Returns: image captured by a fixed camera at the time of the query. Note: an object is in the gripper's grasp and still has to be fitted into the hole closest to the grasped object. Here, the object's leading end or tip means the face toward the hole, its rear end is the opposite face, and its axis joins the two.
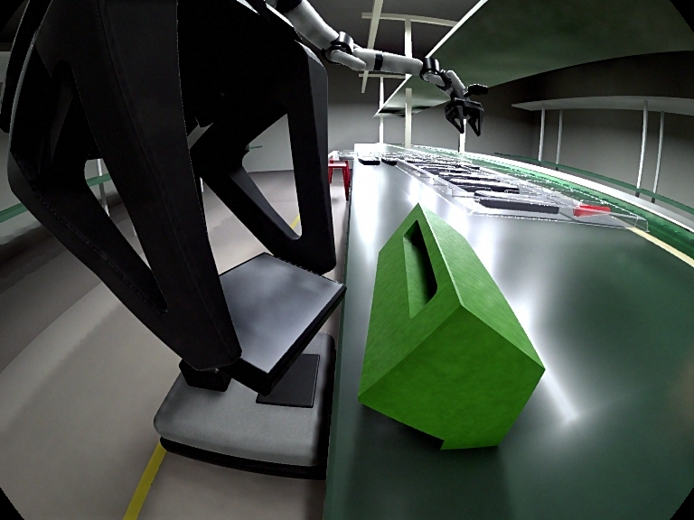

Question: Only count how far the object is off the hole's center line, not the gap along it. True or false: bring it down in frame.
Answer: False

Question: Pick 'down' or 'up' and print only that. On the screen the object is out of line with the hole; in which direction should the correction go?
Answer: up

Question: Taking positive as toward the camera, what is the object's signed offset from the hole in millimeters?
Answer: +2.7 mm

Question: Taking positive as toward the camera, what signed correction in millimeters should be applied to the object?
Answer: -2.7 mm

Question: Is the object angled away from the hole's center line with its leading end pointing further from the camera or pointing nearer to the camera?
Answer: Nearer

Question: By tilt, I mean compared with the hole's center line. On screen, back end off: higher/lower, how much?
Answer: Lower, 12°

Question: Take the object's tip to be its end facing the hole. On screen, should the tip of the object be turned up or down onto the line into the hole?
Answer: down

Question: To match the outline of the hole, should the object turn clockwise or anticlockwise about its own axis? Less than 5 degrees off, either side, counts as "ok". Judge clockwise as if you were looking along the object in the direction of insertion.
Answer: ok

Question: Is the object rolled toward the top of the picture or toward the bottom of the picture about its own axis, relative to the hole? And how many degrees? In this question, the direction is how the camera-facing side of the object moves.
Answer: Up, 1 degree

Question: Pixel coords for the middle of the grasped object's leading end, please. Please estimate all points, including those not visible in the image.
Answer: (317, 329)

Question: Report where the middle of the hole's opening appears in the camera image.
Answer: (415, 254)

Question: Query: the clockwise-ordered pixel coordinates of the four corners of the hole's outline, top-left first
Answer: (417, 218), (438, 290), (410, 320), (402, 236)

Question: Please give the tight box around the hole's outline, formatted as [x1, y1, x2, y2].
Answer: [402, 218, 438, 320]

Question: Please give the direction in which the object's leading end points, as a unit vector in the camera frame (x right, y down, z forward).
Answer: [0.92, 0.36, -0.19]

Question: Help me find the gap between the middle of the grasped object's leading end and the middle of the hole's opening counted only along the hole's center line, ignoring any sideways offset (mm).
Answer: 11.8 mm

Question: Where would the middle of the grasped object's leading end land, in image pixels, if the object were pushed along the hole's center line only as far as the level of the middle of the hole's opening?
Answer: (354, 351)
